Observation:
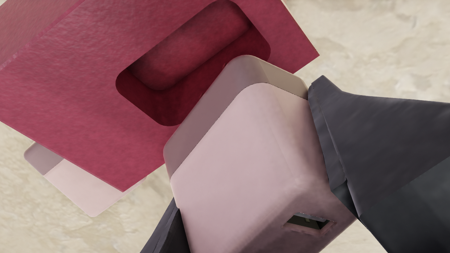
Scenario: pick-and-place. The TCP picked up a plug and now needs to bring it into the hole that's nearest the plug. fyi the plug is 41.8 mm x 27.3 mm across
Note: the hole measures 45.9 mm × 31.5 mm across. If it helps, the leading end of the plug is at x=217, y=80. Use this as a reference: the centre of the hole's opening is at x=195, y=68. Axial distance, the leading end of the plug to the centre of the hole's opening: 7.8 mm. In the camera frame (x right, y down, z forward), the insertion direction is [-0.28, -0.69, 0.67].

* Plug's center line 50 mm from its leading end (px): x=268, y=208
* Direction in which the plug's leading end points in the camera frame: [-0.26, -0.68, 0.68]
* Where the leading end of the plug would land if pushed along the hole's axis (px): x=211, y=65
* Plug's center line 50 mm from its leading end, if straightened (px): x=270, y=208
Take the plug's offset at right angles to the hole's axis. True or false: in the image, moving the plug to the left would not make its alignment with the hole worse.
True
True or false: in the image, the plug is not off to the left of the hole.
True
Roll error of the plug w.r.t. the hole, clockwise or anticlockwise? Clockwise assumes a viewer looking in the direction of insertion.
Anticlockwise
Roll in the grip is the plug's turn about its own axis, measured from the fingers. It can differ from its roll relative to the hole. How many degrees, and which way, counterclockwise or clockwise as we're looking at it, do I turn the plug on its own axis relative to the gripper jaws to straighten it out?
15 degrees clockwise
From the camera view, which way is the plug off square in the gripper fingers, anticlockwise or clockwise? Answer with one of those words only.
anticlockwise
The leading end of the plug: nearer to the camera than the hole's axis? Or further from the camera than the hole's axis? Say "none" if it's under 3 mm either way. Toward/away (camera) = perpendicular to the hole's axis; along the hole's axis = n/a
none
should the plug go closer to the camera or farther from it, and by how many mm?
closer to the camera, 1 mm
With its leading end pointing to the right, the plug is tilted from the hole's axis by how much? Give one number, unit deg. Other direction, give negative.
1
